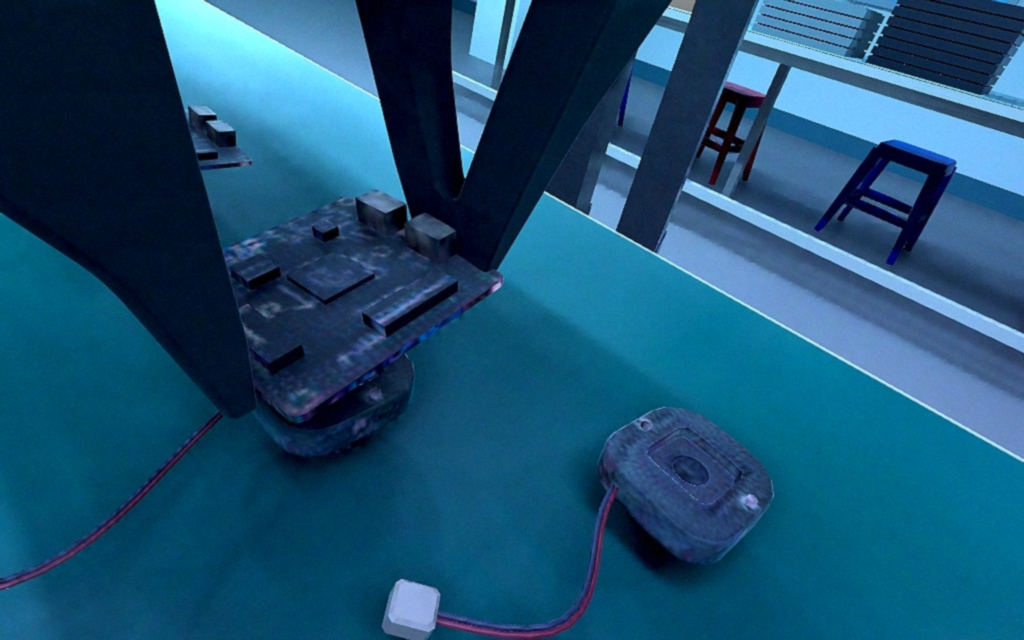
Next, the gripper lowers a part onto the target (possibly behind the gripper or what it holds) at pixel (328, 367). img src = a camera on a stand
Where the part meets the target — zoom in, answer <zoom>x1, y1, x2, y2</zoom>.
<zoom>40, 0, 660, 620</zoom>
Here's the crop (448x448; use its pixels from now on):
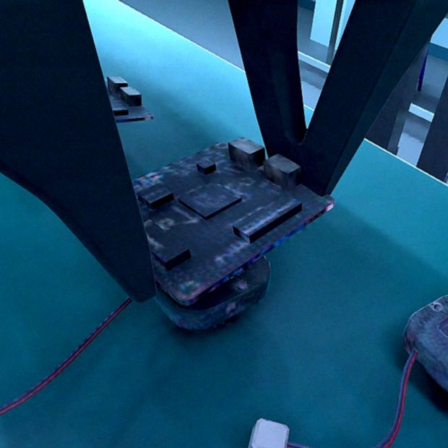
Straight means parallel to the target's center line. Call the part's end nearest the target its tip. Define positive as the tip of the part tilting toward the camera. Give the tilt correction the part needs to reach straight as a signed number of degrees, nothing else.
3
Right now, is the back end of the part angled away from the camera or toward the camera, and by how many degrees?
Toward the camera, 3 degrees
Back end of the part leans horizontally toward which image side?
Left
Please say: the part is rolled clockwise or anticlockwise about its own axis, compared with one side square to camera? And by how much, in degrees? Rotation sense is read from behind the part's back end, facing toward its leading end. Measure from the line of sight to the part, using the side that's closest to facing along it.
Anticlockwise, 31 degrees
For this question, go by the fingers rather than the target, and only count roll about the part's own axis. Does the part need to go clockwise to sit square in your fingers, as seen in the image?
Yes
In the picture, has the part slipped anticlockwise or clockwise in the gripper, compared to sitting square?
anticlockwise
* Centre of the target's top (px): (208, 265)
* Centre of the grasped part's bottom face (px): (210, 209)
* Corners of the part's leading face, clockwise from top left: (72, 213), (224, 148), (337, 206), (186, 311)
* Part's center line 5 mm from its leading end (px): (206, 190)
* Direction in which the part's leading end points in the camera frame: [-0.05, 0.77, 0.64]
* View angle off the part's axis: 54 degrees
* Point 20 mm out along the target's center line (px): (210, 190)
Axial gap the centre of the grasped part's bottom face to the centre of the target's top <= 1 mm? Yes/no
No
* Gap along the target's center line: 15.2 mm
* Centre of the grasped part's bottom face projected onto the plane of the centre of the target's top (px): (208, 264)
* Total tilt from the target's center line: 10 degrees
